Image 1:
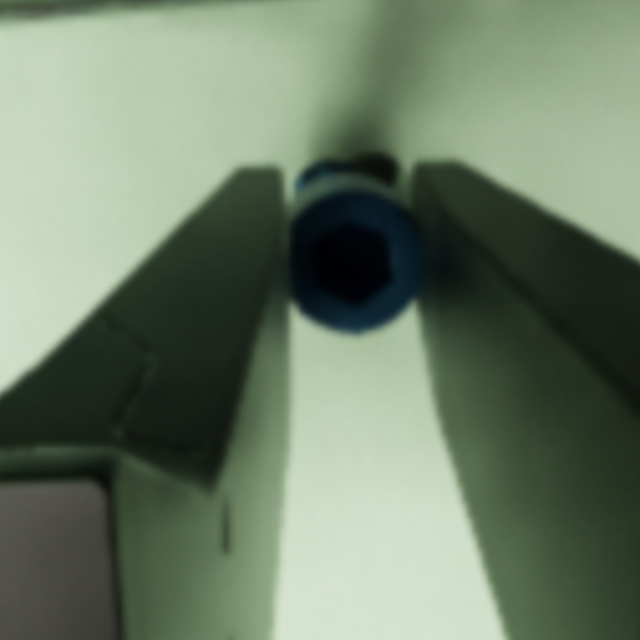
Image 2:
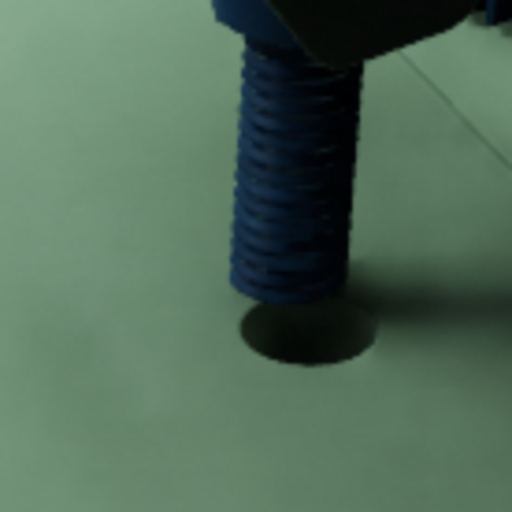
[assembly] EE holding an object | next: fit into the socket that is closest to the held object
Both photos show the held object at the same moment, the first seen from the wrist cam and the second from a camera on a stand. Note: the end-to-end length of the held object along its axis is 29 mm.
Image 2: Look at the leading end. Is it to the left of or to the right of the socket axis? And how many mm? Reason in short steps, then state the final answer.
Leading end at [287, 276], socket at [308, 328]
Gap along the axis ≈ 1.1 mm
Pushed straight in, it lands at [287, 291]
Its miss has a component of 22.4 px to the left
Scale that way ≈ 14.74 px/mm
Offset = 22.4 / 14.74 = 1.5 mm
Answer: Left, 1.5 mm
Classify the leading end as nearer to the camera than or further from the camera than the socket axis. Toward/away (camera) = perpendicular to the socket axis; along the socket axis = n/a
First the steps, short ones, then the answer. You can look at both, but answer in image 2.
Image 2: leading end at [287, 276], socket at [308, 328]
Image 1: leading end at [329, 195], socket at [374, 193]
Let g be the gap along the axis, d the offset away from image 2's camera, and s the offset to the right in image 2
s ≈ -1.5 mm
In image 2 it looks 3.5 mm out along the axis: 0.85 g + 0.52 d = 3.5
In image 1 it looks -1.8 mm out along the axis: 0.26 g - 0.65 d - 0.72 s = -1.8
Solving: g = 1.1 mm, d = 4.9 mm
Answer: Further
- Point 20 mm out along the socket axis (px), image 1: [397, 243]
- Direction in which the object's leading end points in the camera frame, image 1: [-0.03, -0.07, 1.00]
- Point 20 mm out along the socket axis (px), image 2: [316, 64]
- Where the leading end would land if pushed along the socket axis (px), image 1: [328, 193]
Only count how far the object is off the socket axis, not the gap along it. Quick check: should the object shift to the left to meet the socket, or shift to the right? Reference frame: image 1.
It should shift to the right.
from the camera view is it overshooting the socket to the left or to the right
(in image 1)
to the left
